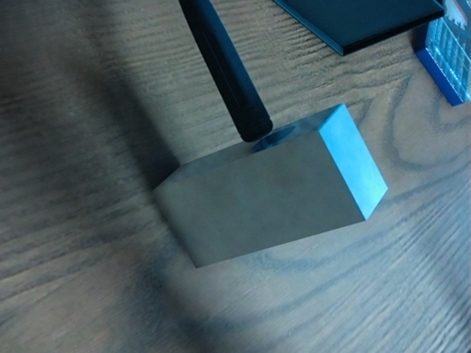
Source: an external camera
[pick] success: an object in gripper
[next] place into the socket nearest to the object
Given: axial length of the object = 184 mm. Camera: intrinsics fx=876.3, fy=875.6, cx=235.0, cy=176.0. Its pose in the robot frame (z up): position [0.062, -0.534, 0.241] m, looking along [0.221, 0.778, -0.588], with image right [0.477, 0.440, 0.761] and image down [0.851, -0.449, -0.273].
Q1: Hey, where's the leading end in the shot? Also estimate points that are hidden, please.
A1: (260, 138)

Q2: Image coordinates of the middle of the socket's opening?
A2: (273, 138)

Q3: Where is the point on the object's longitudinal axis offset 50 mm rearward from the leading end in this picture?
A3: (213, 43)

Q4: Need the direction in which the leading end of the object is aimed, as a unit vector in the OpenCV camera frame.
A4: [0.43, 0.89, -0.13]

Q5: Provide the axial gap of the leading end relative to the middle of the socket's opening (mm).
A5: 2.1 mm

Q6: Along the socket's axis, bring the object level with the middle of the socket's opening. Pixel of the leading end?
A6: (262, 142)

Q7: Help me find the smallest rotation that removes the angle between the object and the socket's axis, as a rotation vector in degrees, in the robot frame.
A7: [0, 9, 18]

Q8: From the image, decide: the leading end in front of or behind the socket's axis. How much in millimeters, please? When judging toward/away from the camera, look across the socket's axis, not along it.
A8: Hard to tell from this view: somewhere between 3.0 mm in front and 7.0 mm behind. A closer look or another angle would help.

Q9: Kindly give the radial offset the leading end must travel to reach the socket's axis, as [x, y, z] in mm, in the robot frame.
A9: [0.0, 0.1, 6.0]

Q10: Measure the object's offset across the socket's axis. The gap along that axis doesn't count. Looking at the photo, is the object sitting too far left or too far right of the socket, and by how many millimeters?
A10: Too far left, 5.0 mm

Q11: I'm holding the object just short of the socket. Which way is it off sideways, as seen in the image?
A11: Left.

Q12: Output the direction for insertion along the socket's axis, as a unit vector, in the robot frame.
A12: [1.00, 0.00, 0.00]

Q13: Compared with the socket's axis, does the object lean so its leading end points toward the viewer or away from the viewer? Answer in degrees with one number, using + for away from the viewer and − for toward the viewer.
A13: -20.5

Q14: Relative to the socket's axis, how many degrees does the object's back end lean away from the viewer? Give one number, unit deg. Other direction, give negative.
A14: 20.5
